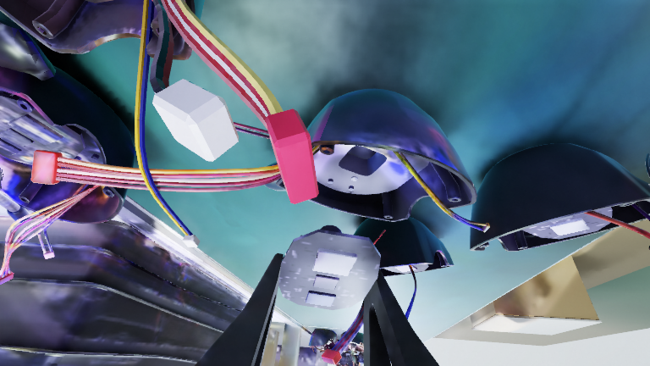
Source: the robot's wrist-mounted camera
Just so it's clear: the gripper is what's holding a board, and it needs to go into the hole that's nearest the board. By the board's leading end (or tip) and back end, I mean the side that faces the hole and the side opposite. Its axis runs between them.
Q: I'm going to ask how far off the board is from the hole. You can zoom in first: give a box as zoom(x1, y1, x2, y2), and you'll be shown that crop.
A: zoom(230, 100, 460, 330)
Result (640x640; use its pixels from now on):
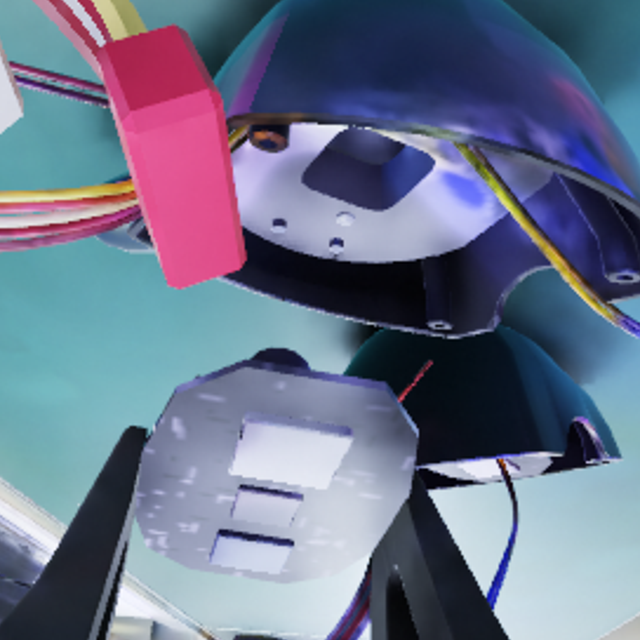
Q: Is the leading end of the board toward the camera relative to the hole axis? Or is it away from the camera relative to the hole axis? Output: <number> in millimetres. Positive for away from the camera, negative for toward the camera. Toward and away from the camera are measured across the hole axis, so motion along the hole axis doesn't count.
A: 11
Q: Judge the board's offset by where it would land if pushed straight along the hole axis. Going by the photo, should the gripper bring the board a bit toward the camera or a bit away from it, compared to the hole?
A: A bit toward the camera, 11 mm.
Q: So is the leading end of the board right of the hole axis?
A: no
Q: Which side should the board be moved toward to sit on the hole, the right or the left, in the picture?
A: right
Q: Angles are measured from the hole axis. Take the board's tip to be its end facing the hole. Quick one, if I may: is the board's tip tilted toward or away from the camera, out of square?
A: Away
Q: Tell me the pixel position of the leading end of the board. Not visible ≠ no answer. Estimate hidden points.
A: [278, 364]
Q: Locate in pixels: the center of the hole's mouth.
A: [366, 171]
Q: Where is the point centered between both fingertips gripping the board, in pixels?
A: [266, 466]
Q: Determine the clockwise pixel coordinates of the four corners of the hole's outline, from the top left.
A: [347, 120], [445, 159], [383, 215], [293, 183]
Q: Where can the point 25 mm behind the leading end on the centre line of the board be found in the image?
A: [269, 495]
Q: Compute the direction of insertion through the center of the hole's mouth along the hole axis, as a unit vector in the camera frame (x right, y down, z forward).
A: [0.08, -0.82, 0.56]
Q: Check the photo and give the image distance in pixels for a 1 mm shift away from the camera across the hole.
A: 3.3
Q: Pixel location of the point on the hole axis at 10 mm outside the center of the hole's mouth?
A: [366, 213]
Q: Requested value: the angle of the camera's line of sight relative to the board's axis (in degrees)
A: 53 degrees
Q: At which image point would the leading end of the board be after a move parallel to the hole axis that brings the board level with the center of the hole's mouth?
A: [290, 203]
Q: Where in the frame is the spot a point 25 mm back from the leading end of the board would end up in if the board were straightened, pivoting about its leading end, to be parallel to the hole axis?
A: [267, 507]
